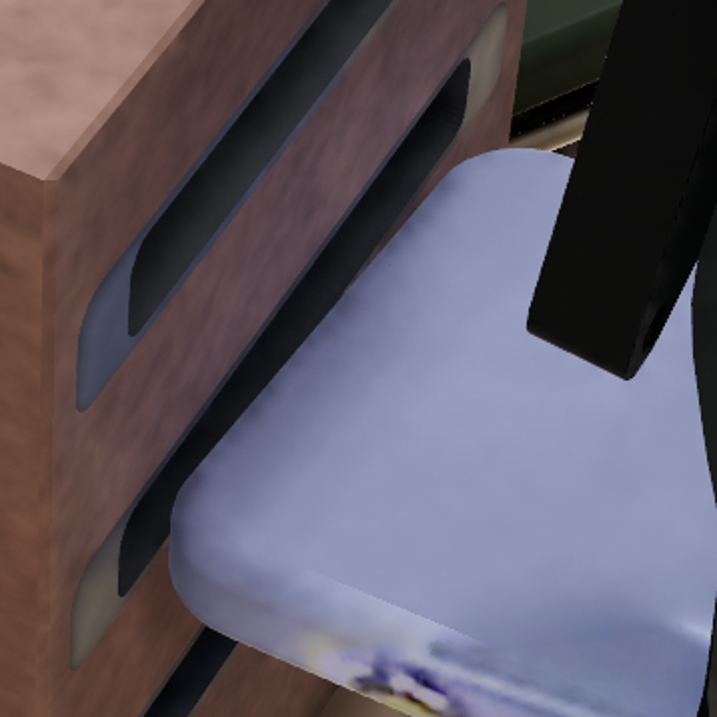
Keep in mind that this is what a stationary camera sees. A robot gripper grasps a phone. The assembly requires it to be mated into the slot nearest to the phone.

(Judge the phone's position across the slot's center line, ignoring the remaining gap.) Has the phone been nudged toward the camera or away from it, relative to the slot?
Away from it
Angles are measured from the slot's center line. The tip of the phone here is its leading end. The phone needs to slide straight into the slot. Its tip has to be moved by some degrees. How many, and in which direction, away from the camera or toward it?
3 degrees, toward the camera.
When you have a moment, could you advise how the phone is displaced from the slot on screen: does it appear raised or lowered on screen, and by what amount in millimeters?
Lowered, 2.4 mm
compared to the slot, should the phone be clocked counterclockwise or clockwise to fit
counterclockwise
